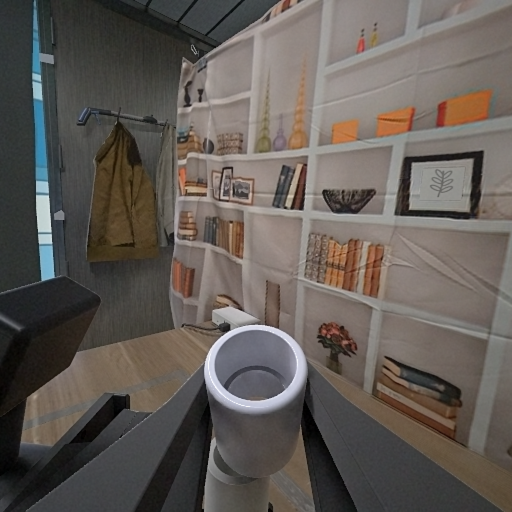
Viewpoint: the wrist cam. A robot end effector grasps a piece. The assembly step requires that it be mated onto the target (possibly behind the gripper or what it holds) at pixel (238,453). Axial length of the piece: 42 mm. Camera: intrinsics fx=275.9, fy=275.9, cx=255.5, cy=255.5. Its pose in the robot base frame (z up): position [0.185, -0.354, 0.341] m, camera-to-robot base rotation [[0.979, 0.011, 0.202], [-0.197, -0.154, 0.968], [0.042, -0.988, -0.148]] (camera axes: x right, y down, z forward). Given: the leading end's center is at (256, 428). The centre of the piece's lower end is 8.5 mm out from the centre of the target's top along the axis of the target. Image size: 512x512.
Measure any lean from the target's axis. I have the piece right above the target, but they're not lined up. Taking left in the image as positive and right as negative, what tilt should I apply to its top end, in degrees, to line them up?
-3°
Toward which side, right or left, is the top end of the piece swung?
left
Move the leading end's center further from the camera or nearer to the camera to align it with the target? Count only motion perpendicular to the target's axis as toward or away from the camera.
Nearer
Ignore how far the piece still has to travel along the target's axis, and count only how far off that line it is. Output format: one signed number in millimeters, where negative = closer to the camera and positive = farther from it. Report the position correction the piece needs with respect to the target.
-3.0
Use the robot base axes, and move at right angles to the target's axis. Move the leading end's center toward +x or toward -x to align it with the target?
-x
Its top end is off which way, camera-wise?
Toward the camera.
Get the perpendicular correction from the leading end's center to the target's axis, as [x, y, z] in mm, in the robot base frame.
[-7.4, -1.5, 0.0]
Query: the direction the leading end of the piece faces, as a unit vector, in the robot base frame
[0.13, 0.38, -0.92]
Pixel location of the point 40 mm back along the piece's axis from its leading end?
(255, 365)
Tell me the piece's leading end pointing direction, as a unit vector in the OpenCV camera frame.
[0.01, 0.85, 0.53]
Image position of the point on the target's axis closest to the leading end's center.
(239, 433)
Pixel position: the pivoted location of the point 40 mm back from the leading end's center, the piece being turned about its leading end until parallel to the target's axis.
(261, 334)
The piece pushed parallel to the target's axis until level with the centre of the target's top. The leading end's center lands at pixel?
(256, 447)
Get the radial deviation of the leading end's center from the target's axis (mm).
7.5 mm
